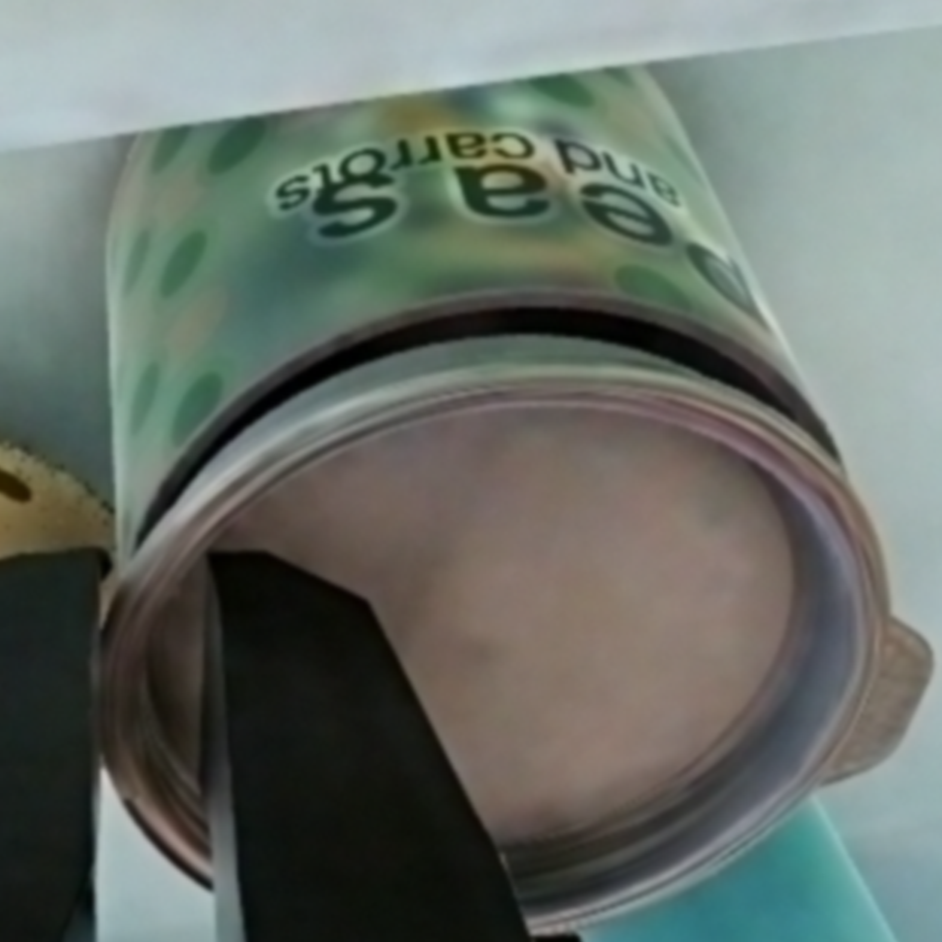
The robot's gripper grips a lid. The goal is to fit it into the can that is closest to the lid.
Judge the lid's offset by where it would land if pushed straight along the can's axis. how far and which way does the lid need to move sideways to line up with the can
1 mm right
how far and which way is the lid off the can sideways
1 mm left
